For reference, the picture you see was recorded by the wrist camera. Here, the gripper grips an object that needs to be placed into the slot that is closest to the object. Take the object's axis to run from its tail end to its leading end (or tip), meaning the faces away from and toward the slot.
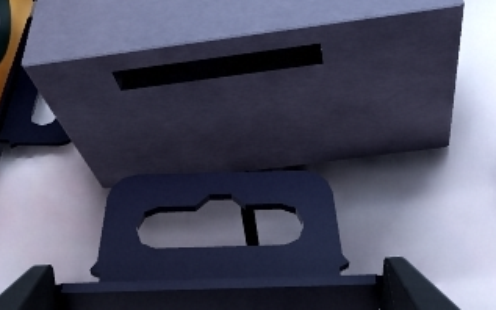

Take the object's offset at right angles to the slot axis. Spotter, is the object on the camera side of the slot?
Yes

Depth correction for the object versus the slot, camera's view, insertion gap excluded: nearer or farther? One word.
farther

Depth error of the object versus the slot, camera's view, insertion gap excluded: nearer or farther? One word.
nearer

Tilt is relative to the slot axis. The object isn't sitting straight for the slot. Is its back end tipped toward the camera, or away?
Toward

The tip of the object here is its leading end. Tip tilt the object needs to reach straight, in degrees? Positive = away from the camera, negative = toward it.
-7°

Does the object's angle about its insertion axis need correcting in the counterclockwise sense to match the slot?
Yes.
